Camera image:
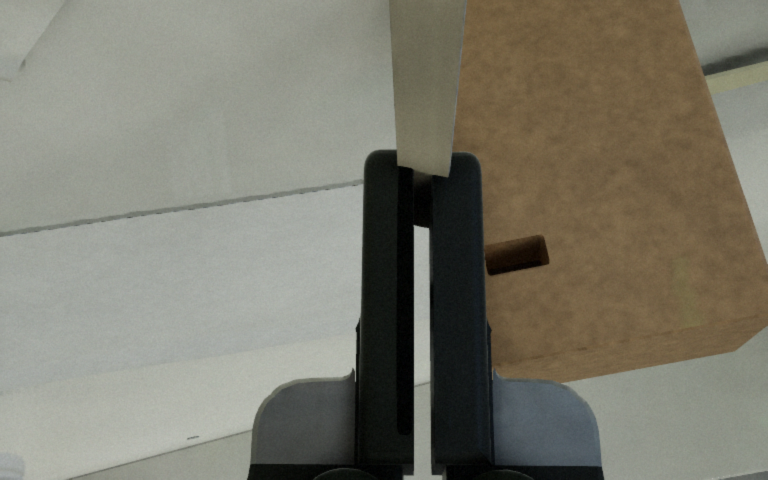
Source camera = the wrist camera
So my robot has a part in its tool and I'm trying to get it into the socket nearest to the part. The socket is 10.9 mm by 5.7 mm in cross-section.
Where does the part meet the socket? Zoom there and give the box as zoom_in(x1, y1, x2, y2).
zoom_in(220, 50, 620, 450)
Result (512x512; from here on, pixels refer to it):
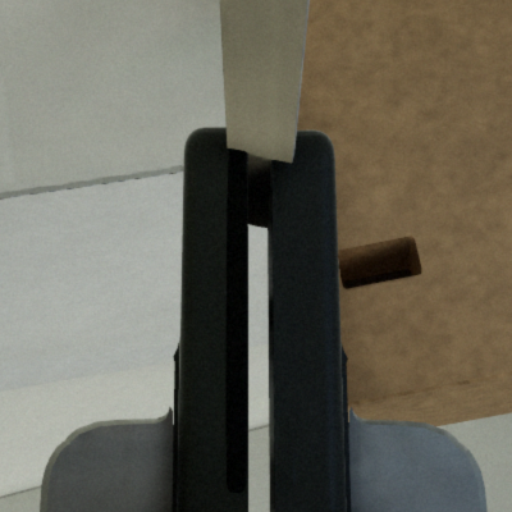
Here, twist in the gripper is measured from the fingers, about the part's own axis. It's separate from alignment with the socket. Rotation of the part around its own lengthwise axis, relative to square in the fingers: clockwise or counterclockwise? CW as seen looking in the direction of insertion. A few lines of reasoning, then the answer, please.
Across its leading end, its midline runs from [235, 217] to [282, 226]
Square in the fingers, that would run from [235, 221] to [282, 221]
So it's rolled about 12° clockwise
Final answer: Clockwise
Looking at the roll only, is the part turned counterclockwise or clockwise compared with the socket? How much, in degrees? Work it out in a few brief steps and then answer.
Across its leading end, its midline runs from [235, 217] to [282, 226]
Matched to the socket, that would run from [235, 225] to [282, 218]
So it's rolled about 22° clockwise
Final answer: Clockwise, 22 deg
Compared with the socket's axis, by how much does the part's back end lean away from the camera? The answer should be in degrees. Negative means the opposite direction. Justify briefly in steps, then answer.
Leading end at [259, 221]
30 mm back along its center line: [262, 110]
If it were straight, that would be at [224, 110]
The difference has a component of 5.5 px towards the camera
At about 9.93 px/mm, that's 5.5 / 9.93 = 0.6 mm
Its back end leans asin(0.6 / 30) = 1° that way, so its leading end points away from the camera
Final answer: -1
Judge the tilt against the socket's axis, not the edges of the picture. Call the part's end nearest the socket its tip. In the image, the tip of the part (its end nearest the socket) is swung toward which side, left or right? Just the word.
left
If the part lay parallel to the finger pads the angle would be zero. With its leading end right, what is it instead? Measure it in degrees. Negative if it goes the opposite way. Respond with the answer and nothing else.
0
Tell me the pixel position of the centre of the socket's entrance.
[378, 262]
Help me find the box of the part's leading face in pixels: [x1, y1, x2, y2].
[234, 211, 283, 231]
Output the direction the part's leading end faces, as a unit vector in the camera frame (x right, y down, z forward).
[0.03, 0.32, 0.95]
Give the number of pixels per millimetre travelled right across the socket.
7.4
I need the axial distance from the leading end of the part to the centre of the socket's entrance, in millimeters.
23.7 mm
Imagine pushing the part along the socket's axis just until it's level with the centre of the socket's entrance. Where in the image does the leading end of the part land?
[277, 280]
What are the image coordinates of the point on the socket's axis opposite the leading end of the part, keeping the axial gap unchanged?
[378, 200]
